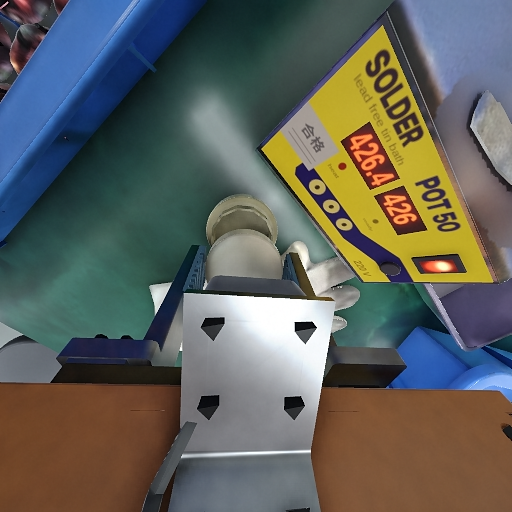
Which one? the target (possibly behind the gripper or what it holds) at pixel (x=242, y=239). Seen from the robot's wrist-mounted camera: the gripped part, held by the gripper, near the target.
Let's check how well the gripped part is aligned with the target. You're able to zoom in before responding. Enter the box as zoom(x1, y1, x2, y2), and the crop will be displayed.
zoom(180, 170, 340, 330)
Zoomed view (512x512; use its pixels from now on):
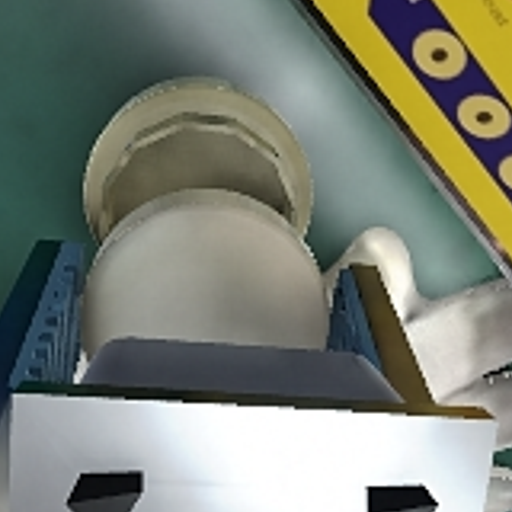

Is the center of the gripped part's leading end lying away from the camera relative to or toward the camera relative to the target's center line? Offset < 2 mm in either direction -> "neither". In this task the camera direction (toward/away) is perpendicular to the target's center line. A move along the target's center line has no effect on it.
Away

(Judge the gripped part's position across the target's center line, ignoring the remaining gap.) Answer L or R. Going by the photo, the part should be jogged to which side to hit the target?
L

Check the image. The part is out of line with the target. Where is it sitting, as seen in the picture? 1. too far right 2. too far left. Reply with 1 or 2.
1

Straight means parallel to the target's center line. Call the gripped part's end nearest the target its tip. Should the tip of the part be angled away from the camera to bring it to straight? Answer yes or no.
no

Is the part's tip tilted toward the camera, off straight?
No.

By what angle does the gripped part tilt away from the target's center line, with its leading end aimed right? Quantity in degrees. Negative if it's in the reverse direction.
-1
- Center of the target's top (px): x=199, y=222
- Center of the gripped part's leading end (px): x=205, y=301
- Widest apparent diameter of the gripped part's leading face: 230 px
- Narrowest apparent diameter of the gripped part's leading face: 215 px
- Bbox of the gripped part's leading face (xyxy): [88, 188, 318, 403]
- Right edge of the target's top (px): x=298, y=223
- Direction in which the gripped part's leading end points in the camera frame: [-0.07, -0.31, 0.95]
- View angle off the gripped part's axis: 20°
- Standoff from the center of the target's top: 9 mm
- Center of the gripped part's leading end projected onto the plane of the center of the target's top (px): x=204, y=285
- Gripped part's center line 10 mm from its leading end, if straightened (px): x=205, y=322
